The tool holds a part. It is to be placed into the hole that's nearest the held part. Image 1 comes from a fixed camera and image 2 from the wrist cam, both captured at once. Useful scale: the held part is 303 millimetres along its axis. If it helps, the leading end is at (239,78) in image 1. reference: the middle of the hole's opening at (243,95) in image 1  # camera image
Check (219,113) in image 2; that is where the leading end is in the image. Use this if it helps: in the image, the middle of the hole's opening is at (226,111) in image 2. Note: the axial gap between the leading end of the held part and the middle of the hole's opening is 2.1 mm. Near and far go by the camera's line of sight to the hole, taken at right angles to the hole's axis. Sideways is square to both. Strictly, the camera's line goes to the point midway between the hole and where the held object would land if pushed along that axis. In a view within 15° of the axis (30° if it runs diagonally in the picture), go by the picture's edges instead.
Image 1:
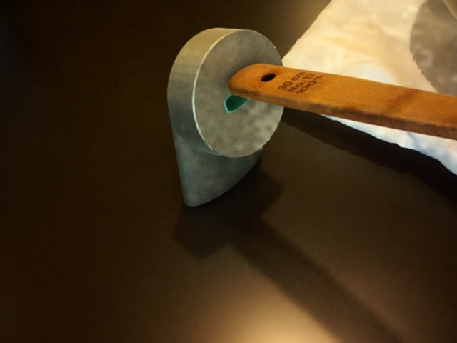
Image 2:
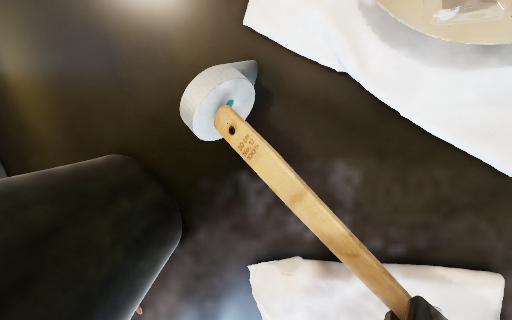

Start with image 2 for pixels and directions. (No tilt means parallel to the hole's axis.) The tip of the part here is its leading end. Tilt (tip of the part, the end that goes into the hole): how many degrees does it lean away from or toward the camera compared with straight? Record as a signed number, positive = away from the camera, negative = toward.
-2°

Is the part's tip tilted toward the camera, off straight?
Yes.

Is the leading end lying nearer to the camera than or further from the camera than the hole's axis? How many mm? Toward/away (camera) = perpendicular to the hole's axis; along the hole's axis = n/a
nearer, 8.1 mm

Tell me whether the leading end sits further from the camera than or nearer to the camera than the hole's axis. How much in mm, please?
nearer, 8.1 mm

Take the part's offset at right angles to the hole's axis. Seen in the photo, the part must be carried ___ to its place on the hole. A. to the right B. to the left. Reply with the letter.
A

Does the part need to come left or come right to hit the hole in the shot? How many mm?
Right, 5.0 mm
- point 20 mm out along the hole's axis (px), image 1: (273,99)
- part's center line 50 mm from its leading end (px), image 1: (321,92)
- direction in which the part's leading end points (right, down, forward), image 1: [-0.66, -0.21, 0.72]
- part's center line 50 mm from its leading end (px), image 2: (260,156)
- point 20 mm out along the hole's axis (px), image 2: (241,127)
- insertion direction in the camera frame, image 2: [-0.63, -0.66, 0.40]
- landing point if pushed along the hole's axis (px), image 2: (217,111)
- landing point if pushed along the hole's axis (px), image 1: (236,77)

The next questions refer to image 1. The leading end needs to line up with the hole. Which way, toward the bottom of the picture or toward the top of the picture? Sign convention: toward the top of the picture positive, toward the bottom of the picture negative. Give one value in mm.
-7.7

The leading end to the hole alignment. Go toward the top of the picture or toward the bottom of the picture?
down
